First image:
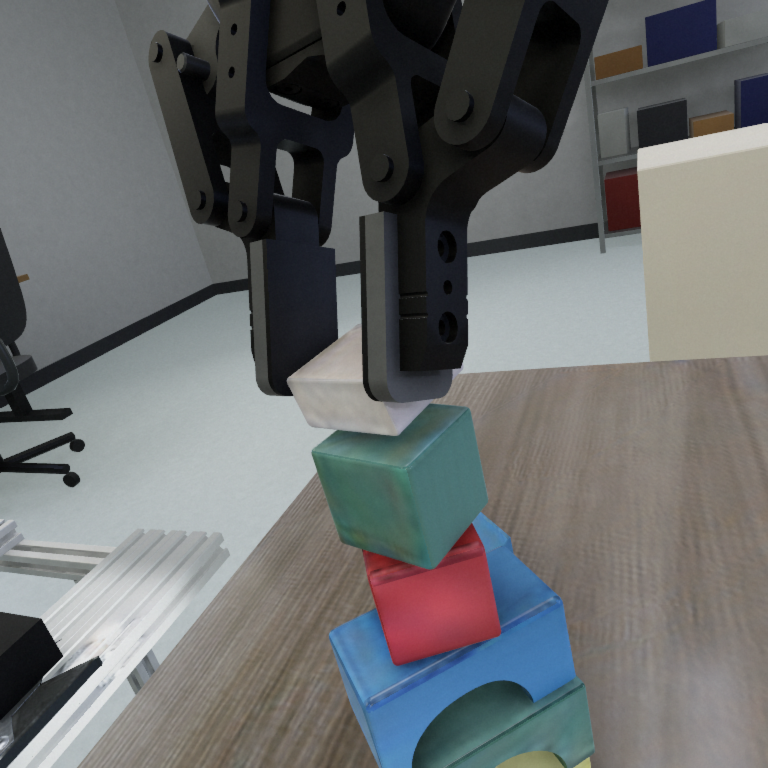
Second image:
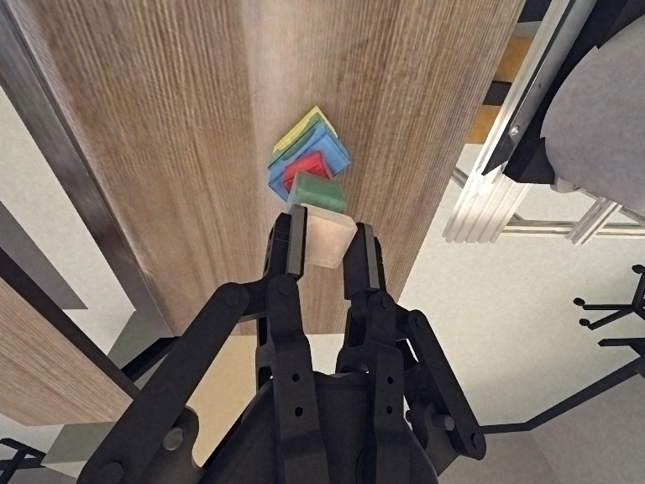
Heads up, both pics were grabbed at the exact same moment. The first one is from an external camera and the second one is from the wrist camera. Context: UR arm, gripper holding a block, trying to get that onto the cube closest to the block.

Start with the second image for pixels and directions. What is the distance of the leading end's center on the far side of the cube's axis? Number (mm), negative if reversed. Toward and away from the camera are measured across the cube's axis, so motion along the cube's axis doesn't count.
5.6
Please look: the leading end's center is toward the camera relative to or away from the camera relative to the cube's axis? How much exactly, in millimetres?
Away, 5.6 mm
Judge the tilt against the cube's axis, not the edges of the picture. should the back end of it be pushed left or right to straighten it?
left
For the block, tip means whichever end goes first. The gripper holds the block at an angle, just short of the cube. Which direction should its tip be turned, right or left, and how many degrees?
Right, 6.8 degrees
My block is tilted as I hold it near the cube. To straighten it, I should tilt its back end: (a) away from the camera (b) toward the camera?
a
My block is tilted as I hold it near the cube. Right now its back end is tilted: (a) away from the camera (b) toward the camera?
b
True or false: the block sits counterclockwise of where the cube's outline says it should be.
False.
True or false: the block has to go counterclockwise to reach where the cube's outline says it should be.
True.
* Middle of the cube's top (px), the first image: (390,427)
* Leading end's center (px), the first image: (386,399)
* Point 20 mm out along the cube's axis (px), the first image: (370,352)
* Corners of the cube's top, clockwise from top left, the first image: (305,450), (377,395), (473,404), (406,468)
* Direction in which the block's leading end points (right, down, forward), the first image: [0.35, 0.84, 0.41]
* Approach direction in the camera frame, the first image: [0.23, 0.90, 0.37]
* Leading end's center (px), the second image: (317,230)
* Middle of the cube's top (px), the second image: (314,218)
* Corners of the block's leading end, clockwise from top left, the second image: (300,201), (351,216), (331,255), (284,244)
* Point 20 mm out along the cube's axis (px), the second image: (316,239)
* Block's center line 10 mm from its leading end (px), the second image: (320,239)
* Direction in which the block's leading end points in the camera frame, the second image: [-0.19, -0.54, 0.82]
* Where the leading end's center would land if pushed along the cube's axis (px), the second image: (317,225)
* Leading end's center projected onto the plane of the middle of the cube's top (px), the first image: (391,417)
